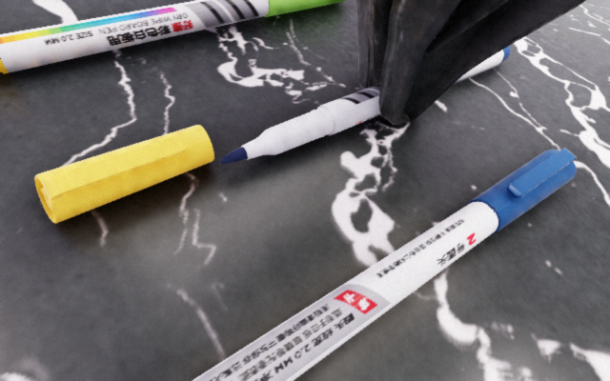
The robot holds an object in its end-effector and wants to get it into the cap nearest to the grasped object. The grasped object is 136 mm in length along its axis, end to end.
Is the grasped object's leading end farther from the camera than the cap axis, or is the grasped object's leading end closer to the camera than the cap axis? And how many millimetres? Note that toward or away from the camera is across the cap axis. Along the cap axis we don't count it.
4.8 mm closer

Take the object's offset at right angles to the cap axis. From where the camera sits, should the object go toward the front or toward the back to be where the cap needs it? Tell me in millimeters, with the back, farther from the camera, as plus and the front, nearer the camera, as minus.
+4.8 mm

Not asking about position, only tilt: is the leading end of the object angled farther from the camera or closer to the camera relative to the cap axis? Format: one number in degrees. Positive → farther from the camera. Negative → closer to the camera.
-0.8

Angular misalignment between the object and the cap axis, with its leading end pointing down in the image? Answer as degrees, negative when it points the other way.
0.5

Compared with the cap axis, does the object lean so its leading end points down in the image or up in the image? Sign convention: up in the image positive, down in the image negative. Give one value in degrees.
-0.5
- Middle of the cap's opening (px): (205, 143)
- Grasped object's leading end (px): (220, 162)
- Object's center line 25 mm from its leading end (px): (294, 132)
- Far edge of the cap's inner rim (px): (201, 145)
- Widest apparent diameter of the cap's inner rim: 34 px
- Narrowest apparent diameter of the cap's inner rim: 9 px
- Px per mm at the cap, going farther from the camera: 1.0
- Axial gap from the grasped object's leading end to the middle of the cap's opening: 0.4 mm
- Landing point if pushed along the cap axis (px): (218, 162)
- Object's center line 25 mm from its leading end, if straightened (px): (295, 133)
